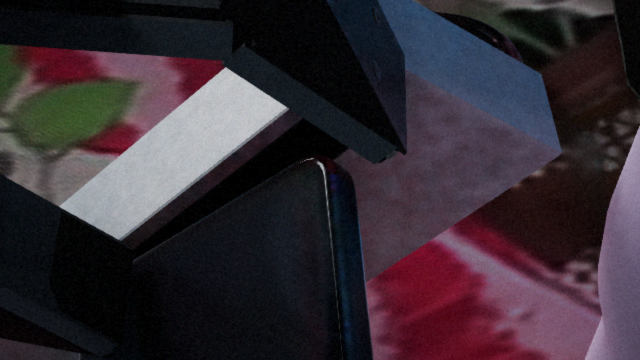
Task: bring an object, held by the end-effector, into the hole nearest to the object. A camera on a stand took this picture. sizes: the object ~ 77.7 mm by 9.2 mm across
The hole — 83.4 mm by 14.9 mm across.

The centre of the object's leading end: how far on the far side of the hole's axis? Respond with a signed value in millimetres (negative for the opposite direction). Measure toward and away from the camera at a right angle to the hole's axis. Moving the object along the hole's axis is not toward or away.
-2
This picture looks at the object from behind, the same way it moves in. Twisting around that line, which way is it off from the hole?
Clockwise.
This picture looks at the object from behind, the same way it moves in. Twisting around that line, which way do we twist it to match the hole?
Counterclockwise.
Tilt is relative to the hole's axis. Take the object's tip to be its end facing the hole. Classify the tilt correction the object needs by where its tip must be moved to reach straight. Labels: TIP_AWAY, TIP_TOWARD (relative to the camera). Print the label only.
TIP_TOWARD
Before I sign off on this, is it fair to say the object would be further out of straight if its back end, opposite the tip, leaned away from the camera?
No
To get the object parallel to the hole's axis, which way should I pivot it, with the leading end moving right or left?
left
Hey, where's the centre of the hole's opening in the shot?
x=228, y=208
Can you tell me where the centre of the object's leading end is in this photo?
x=210, y=225
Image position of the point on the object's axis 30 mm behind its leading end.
x=213, y=340
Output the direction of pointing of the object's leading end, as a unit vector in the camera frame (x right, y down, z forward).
[-0.07, -0.79, 0.62]
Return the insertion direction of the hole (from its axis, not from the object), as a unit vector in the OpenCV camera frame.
[-0.11, -0.81, 0.58]
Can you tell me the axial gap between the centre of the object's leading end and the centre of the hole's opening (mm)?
5 mm
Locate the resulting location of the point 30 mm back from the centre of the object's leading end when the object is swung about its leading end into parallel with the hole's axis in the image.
x=220, y=343
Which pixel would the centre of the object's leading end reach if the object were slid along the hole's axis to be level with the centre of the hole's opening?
x=208, y=206
